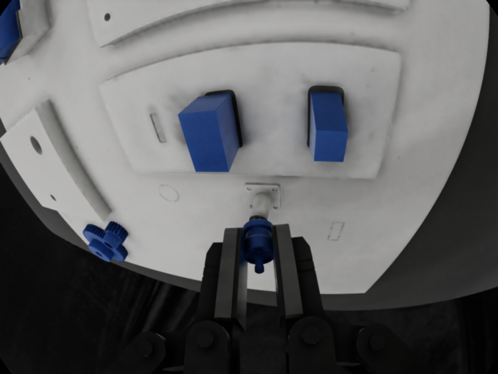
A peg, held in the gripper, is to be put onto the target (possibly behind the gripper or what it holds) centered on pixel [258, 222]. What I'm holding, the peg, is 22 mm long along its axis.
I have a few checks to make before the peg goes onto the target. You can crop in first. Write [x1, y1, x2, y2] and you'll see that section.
[200, 210, 300, 310]
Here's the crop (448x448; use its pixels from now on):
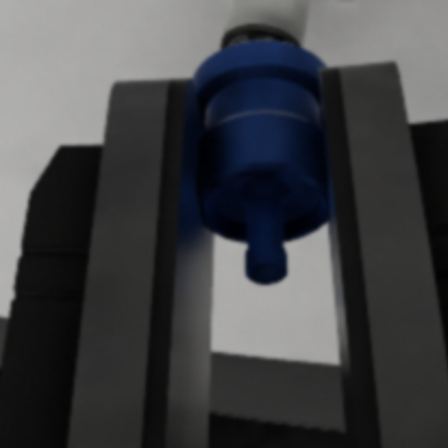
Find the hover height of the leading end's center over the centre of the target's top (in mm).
3 mm
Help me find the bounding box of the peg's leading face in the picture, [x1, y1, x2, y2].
[190, 36, 332, 130]
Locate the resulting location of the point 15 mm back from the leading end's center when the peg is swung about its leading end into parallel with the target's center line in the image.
x=237, y=215
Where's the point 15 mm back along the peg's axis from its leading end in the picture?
x=264, y=209
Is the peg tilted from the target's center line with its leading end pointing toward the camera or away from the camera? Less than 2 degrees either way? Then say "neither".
away
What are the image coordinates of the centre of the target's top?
x=260, y=55
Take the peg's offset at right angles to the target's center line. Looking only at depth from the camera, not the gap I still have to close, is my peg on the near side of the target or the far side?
It's on the far side.
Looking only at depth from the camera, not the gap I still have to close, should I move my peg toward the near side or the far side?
Toward the near side.
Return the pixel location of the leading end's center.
x=261, y=85
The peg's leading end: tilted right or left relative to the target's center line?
left
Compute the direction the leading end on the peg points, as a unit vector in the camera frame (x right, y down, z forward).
[0.01, -0.60, 0.80]
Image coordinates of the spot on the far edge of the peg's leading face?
x=254, y=130
